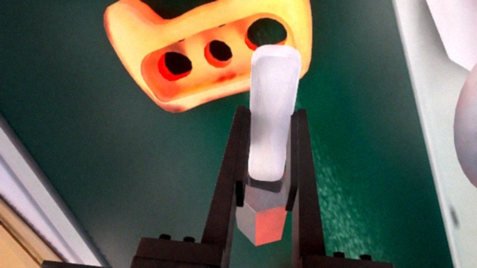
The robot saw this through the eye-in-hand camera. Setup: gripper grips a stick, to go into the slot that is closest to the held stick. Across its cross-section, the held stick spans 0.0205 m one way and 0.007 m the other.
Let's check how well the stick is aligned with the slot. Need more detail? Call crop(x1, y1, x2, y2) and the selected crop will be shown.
crop(210, 50, 360, 200)
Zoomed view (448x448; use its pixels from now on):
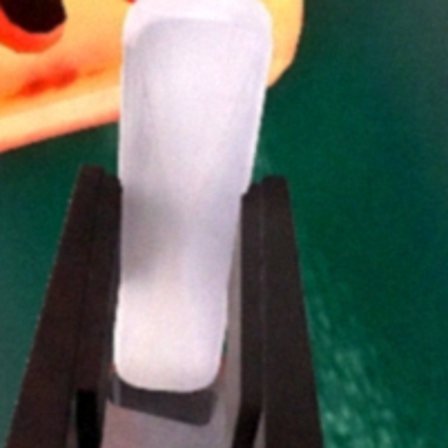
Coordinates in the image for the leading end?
(164, 380)
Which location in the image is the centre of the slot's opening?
(161, 397)
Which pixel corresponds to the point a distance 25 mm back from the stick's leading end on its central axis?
(172, 300)
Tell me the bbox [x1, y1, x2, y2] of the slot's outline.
[107, 369, 216, 426]
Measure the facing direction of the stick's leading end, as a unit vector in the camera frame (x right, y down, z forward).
[0.01, 0.69, 0.73]
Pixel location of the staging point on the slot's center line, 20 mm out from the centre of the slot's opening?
(164, 347)
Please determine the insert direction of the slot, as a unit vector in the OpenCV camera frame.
[0.04, 0.59, 0.81]
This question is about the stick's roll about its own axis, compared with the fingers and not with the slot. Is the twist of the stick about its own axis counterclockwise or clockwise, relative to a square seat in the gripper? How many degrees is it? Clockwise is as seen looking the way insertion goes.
1.0° counterclockwise
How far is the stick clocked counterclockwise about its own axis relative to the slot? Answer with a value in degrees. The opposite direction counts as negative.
+11.2
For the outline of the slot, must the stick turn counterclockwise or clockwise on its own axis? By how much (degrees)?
11.2° clockwise
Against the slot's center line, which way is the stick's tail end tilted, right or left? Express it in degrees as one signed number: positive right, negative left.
+1.1
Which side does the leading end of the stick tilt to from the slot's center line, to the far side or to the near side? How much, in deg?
7.4° to the near side
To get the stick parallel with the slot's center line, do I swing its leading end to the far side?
Yes
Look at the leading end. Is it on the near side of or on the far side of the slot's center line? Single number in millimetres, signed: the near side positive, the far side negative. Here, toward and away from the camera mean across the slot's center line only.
-3
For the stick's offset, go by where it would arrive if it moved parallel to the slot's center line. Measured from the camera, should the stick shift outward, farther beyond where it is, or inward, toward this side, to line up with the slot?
Inward
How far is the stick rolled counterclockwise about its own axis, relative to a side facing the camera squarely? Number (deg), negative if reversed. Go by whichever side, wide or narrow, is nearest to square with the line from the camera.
+2.2
